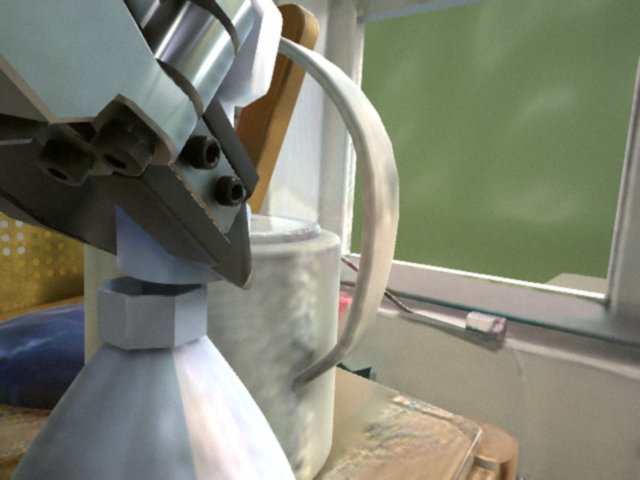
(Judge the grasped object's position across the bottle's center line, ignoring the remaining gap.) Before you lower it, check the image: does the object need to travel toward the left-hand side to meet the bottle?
Yes

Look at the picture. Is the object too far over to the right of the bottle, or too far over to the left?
right

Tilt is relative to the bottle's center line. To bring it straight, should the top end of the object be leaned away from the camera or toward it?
Lean it 7 degrees away from the camera.

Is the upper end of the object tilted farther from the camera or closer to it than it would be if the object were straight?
closer

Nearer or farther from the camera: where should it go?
nearer
